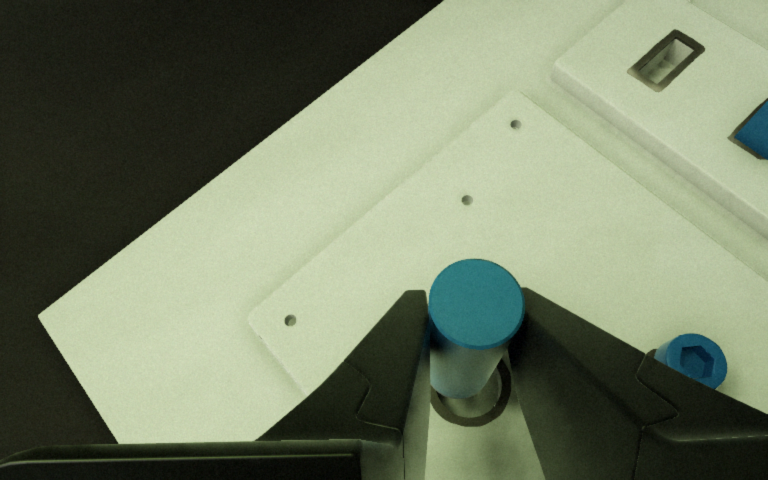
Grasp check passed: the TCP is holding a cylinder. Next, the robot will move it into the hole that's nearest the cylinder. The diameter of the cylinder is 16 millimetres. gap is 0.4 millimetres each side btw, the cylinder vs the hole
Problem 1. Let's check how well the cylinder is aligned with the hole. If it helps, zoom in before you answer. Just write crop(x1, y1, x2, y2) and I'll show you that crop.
crop(330, 250, 500, 420)
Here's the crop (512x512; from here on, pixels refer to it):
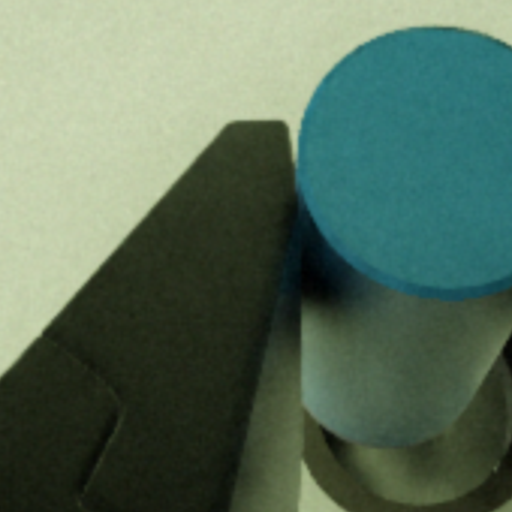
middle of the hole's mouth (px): [416, 399]
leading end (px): [382, 350]
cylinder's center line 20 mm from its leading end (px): [401, 288]
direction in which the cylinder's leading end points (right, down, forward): [0.05, 0.43, 0.90]
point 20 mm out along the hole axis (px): [432, 363]

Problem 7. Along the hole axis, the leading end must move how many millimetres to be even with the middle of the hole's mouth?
Unclear from nearly end-on: probably 5 to 21 mm. A look from the side would help.
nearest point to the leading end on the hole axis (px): [421, 388]
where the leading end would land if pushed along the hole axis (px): [378, 363]

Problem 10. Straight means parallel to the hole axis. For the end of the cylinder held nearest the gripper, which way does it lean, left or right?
right

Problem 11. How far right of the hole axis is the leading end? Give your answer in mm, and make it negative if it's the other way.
-3.0

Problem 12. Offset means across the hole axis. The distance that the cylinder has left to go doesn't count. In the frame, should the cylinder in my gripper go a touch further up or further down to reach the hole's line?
down

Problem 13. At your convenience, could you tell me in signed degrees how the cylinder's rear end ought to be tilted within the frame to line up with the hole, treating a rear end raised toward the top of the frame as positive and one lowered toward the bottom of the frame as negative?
-3°

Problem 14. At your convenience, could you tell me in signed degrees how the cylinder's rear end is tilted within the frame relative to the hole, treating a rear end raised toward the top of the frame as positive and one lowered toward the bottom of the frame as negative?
+3°
